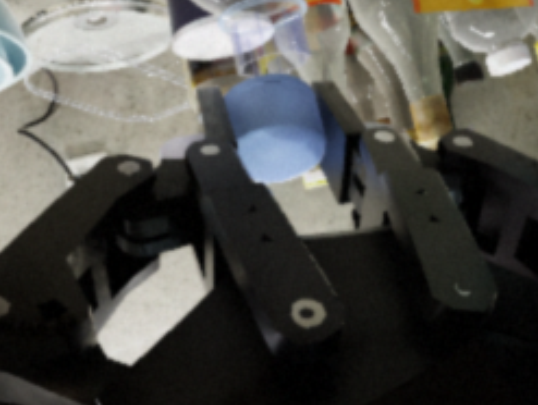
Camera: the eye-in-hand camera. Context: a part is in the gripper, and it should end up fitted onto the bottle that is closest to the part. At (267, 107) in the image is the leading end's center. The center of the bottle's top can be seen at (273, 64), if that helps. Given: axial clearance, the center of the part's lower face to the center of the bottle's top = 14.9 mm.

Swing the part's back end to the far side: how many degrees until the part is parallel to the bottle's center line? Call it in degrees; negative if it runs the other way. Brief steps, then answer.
If it were straight, the part would be seen about 77° from end-on
It's seen about 50° from end-on
Its back end leans 77 - 50 = 27° to the near side, so its leading end points to the far side
So: 27
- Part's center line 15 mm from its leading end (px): (274, 146)
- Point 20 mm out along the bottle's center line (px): (286, 124)
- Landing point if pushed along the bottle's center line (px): (257, 61)
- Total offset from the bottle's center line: 8.2 mm
